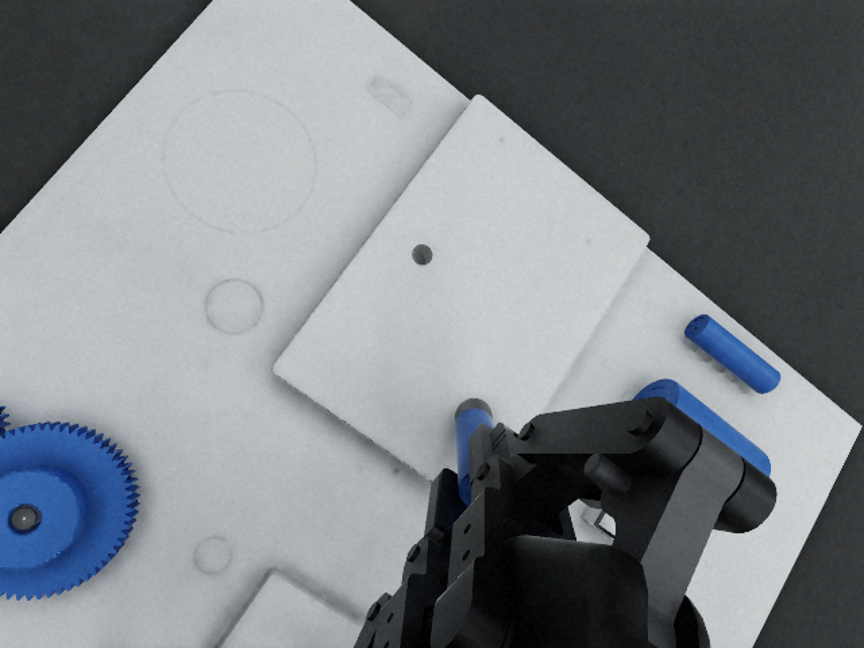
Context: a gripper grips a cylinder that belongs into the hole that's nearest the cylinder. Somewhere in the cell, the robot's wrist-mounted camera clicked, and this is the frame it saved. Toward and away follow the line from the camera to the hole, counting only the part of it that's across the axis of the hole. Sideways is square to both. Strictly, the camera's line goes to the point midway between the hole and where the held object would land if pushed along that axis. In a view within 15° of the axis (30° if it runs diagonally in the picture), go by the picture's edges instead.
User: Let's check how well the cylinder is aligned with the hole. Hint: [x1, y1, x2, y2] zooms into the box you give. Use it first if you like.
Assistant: [410, 320, 550, 460]
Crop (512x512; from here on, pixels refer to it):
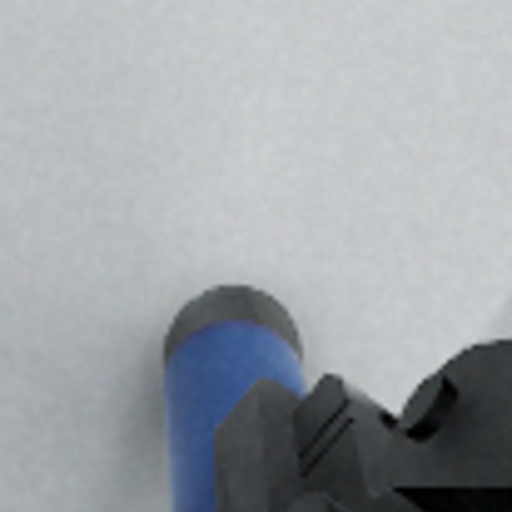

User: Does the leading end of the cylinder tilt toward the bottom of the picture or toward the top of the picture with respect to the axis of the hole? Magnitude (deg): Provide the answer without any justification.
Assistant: Up, 21°

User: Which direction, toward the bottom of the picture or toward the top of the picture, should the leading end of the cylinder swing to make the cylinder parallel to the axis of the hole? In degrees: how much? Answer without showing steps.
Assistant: Down, 21°

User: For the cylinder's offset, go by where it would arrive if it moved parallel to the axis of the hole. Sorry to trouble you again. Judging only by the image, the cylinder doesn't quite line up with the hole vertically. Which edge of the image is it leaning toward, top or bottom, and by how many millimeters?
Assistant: Bottom, 2.8 mm

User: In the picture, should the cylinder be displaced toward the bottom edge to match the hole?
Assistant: No

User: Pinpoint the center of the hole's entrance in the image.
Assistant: x=233, y=357

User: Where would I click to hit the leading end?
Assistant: x=232, y=382

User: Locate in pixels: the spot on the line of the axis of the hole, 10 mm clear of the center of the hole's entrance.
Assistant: x=260, y=366

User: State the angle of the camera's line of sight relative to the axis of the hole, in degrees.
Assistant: 19°

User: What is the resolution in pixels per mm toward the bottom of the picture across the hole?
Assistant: 8.6

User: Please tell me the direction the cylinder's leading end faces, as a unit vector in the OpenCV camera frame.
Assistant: [0.00, -0.25, 0.97]

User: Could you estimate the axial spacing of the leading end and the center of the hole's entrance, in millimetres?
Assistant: 5.0 mm

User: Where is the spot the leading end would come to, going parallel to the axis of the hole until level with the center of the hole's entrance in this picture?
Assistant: x=219, y=378
